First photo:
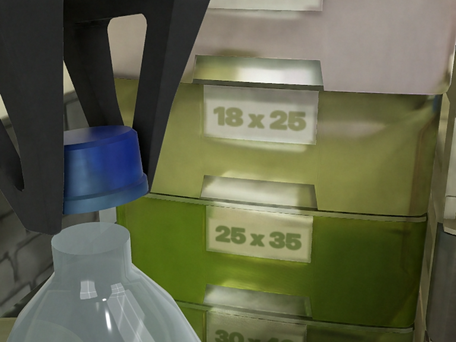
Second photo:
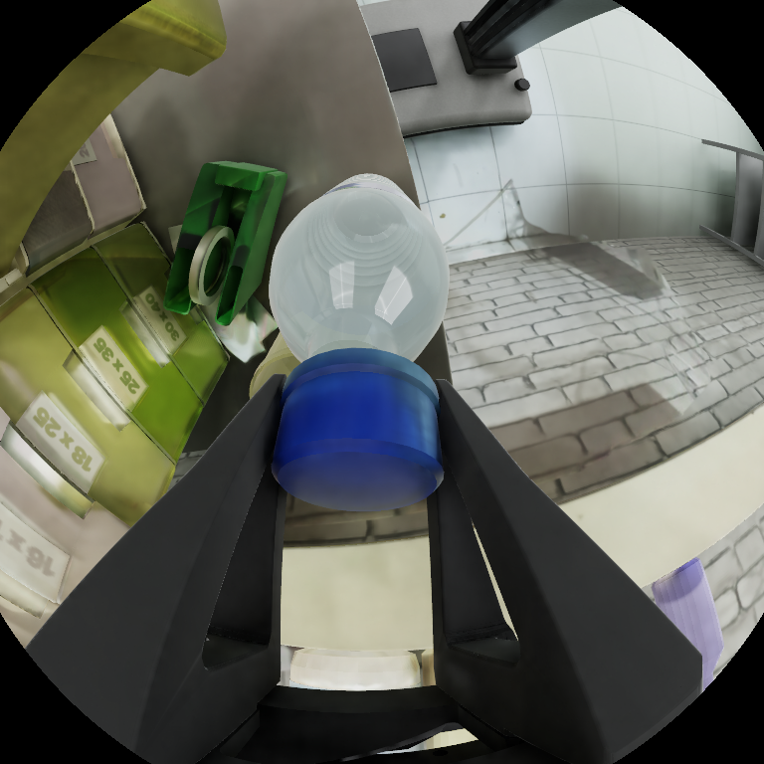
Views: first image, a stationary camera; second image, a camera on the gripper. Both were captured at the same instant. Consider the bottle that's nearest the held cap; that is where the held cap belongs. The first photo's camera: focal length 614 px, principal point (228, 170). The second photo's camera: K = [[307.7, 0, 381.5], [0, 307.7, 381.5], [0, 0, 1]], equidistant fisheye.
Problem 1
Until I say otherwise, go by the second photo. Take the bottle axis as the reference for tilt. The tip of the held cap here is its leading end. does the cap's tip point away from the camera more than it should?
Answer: no
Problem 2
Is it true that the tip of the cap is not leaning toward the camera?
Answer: No
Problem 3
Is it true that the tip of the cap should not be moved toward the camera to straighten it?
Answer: Yes
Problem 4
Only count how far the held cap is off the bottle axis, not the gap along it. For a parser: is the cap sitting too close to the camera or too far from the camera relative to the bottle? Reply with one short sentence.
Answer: It is too close to the camera.
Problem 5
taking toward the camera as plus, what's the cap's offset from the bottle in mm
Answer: +6.9 mm
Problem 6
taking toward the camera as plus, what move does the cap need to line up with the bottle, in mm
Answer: -6.9 mm
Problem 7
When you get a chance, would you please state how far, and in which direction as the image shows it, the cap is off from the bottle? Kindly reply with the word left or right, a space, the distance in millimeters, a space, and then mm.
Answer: right 3.1 mm
